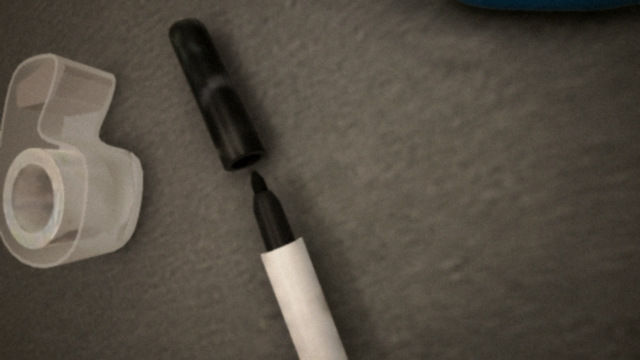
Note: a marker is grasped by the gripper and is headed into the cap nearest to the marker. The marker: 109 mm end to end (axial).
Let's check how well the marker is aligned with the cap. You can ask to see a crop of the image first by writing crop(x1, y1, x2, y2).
crop(130, 80, 310, 260)
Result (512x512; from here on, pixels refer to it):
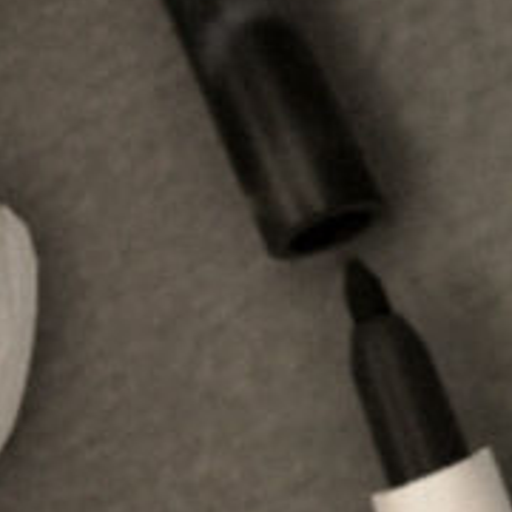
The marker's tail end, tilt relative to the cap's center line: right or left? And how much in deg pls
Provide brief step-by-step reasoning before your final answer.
Leading end at (351, 260)
20 mm back along its center line: (422, 444)
If it were straight, that would be at (434, 438)
The difference has a component of 13.0 px left
At about 10.27 px/mm, that's 13.0 / 10.27 = 1.3 mm
Its tail end leans asin(1.3 / 20) = 4° that way, so its leading end points right
=> 4 degrees left
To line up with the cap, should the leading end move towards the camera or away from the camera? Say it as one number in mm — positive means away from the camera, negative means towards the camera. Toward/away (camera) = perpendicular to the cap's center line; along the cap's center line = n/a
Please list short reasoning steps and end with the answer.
Leading end at (351, 260), cap at (331, 231)
Gap along the axis ≈ 6.2 mm
Pushed straight in, it lands at (326, 207)
Its miss has a component of 24.1 px towards the camera
Scale that way ≈ 2.78 px/mm
Offset = 24.1 / 2.78 = 8.7 mm
=> 8.7
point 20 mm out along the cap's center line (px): (405, 391)
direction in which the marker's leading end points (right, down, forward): [-0.38, -0.91, 0.13]
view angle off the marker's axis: 76 degrees
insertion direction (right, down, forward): [-0.44, -0.89, 0.12]
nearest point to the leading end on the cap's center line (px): (353, 280)
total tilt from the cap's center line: 4 degrees
